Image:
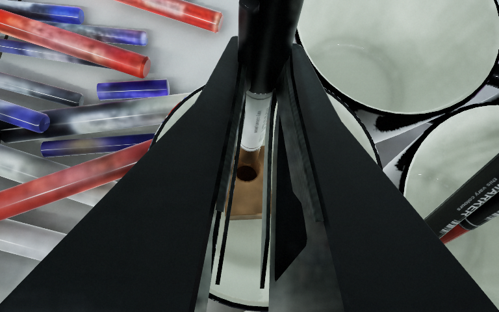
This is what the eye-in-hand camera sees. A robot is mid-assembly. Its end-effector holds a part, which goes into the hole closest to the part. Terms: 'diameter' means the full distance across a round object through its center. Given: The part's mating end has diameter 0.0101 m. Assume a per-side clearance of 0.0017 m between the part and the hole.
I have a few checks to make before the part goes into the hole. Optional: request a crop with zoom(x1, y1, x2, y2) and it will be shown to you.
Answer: zoom(210, 120, 310, 220)
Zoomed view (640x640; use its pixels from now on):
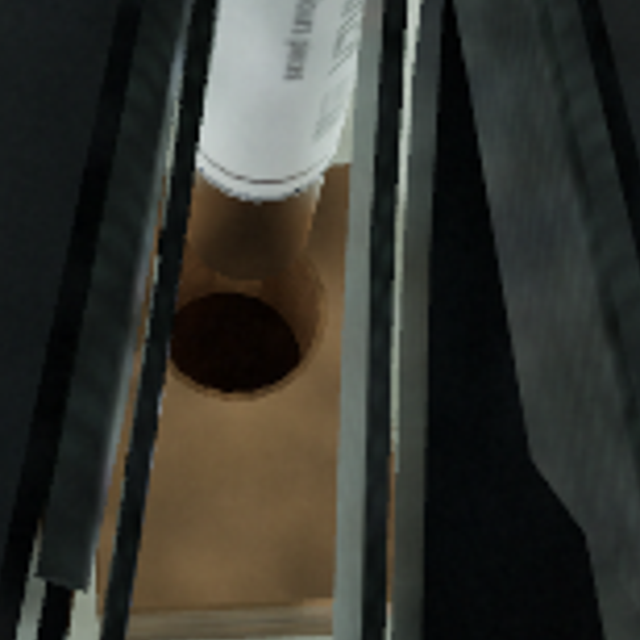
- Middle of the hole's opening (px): (236, 310)
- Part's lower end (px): (247, 220)
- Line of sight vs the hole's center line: 12°
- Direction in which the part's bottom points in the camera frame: [-0.04, 0.24, 0.97]
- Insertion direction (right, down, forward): [-0.04, 0.24, 0.97]
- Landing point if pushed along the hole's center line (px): (246, 228)
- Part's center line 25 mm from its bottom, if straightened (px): (260, 135)
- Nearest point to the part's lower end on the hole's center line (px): (237, 303)
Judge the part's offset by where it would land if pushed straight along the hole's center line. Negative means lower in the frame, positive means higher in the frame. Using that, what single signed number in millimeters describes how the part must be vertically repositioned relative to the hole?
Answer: -7 mm
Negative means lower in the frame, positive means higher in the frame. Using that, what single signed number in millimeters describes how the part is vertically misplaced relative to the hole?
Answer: +7 mm
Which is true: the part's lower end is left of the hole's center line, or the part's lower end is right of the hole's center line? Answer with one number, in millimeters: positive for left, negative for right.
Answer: -1
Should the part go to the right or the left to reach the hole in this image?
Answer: The left
